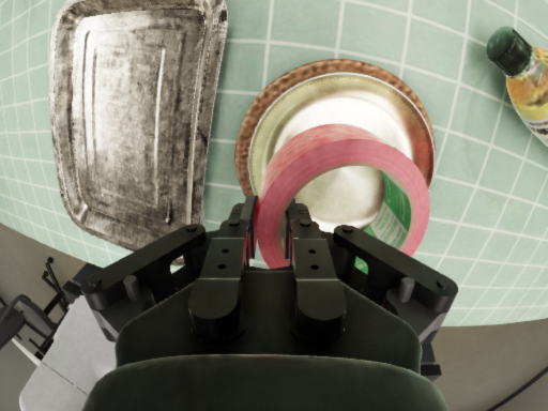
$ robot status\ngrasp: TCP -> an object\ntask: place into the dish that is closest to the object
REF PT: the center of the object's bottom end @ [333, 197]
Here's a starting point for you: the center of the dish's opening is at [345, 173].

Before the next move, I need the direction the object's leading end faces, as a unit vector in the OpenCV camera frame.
[0.00, -0.46, 0.89]
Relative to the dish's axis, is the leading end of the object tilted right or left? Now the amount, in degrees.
Left, 9 degrees
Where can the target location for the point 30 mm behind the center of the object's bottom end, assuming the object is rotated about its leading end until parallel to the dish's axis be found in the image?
[336, 220]
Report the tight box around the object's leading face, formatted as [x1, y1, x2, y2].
[260, 123, 400, 255]
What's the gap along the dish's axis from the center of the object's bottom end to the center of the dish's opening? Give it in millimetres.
11 mm
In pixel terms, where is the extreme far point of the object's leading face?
[344, 253]
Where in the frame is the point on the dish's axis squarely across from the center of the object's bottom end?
[346, 179]
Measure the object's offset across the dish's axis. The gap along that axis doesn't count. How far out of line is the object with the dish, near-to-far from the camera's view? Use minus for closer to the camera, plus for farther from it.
+12 mm
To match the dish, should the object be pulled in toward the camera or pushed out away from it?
Pulled in
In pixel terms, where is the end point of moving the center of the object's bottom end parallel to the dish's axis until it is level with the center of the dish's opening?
[332, 190]
